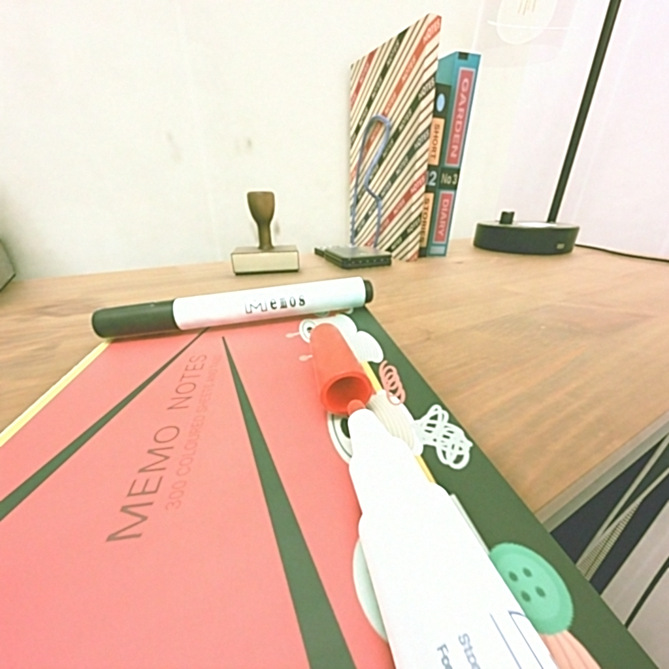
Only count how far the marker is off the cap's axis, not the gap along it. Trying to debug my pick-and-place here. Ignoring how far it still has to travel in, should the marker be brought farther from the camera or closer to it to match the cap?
Farther
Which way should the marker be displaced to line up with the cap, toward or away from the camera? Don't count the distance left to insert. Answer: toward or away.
away
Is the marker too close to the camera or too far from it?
Too close
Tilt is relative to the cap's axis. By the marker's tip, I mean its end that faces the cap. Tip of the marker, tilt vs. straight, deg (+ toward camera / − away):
-3°
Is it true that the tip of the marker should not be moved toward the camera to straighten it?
No
